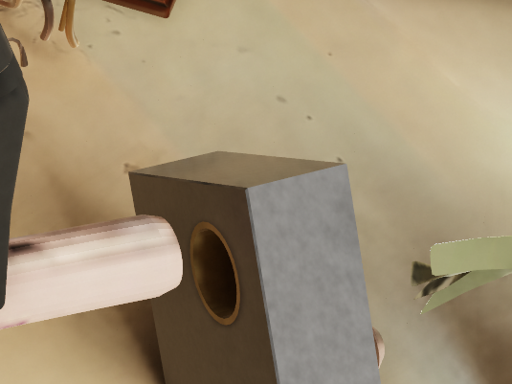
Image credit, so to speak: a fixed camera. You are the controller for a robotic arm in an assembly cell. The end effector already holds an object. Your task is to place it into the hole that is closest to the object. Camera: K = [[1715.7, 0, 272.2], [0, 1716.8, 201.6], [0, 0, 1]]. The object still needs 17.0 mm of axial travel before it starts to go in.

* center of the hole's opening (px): [214, 273]
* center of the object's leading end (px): [165, 251]
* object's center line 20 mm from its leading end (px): [101, 267]
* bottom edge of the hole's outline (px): [226, 318]
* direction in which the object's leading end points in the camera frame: [0.86, -0.21, 0.46]
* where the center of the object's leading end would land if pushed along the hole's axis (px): [218, 238]

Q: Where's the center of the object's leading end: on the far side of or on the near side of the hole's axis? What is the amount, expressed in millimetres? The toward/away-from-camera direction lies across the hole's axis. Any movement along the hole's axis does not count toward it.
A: near side, 9.2 mm

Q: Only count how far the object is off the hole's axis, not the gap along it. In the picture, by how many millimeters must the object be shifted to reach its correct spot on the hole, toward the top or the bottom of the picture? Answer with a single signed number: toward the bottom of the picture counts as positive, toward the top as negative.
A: +9.5 mm

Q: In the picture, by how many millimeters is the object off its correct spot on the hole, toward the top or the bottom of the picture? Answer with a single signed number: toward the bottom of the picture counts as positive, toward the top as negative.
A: -9.5 mm
